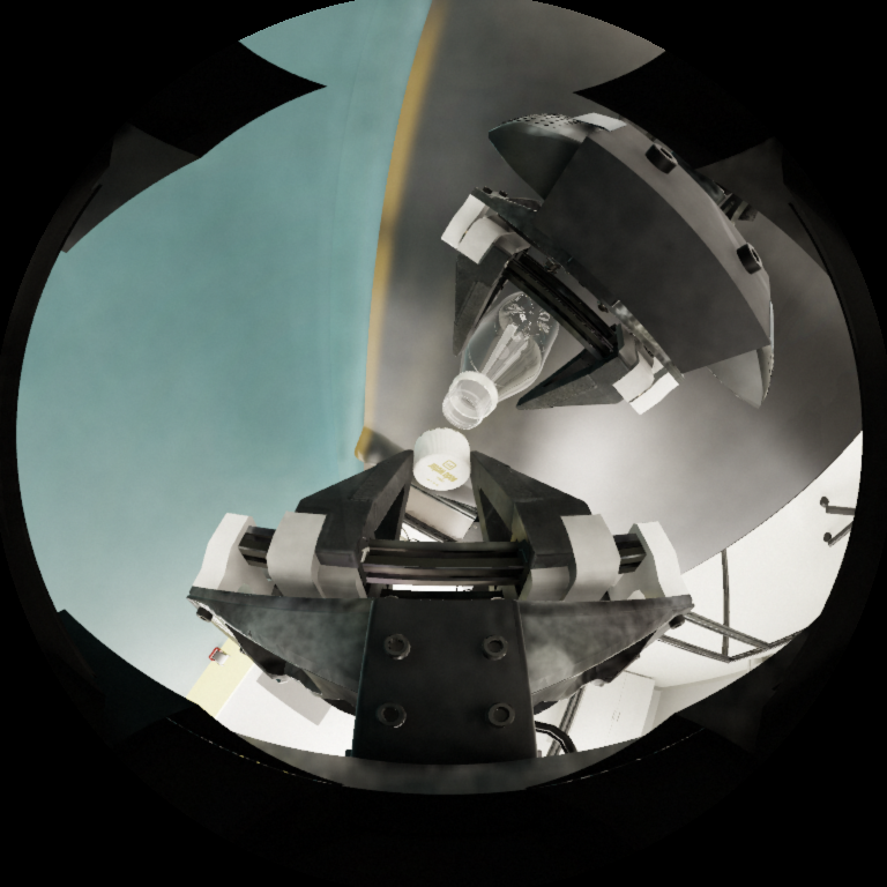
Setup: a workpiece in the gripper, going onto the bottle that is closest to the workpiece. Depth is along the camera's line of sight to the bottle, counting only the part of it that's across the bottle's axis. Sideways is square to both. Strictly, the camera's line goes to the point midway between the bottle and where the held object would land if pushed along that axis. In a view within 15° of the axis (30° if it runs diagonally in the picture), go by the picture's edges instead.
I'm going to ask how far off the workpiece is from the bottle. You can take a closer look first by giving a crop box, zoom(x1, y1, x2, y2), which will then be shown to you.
zoom(390, 350, 520, 480)
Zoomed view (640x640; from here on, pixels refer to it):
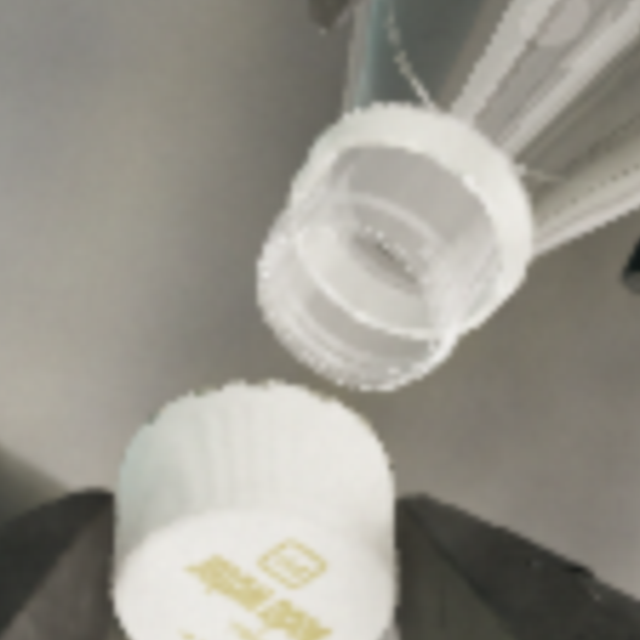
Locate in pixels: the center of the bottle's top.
(347, 307)
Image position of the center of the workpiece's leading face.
(255, 484)
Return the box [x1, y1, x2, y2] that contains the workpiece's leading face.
[118, 379, 391, 575]
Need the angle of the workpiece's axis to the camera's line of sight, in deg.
44°
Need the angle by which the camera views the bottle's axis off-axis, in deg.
43°
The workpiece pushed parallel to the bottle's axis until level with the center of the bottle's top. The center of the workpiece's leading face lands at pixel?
(345, 357)
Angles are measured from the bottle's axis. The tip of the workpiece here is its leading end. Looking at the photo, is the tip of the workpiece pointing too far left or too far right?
It's pointing too far left.
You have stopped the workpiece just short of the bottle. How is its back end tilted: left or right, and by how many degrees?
Right, 23°
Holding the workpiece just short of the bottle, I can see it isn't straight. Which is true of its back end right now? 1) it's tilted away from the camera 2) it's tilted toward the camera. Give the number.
2
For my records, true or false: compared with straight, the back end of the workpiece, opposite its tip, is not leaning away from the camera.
True
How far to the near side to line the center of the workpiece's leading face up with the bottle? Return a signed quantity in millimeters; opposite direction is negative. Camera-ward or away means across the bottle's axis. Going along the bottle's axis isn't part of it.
7.1
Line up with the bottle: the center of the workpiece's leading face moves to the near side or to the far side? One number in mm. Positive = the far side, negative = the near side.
-7.1
